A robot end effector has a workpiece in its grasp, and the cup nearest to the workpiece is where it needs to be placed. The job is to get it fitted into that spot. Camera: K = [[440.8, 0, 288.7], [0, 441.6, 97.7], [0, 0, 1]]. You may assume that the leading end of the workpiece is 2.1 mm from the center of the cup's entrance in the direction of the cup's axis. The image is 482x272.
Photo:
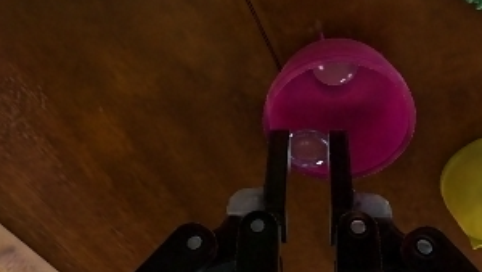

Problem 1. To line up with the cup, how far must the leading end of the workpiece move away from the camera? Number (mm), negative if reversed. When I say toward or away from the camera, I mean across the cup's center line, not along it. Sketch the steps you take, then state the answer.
Leading end at (307, 143), cup at (338, 125)
Gap along the axis ≈ 2.1 mm
Pushed straight in, it lands at (307, 140)
Its miss has a component of 13.6 px away from the camera
Scale that way ≈ 2.04 px/mm
Offset = 13.6 / 2.04 = 6.7 mm
Final answer: -6.7

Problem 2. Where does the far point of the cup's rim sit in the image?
(338, 177)

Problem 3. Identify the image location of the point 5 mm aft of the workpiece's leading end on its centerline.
(307, 152)

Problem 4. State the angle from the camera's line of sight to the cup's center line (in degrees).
37 degrees

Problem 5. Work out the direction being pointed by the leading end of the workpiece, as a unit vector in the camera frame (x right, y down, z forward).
[0.03, -0.62, 0.78]

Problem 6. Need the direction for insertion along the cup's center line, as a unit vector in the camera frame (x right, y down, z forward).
[0.04, -0.54, 0.84]
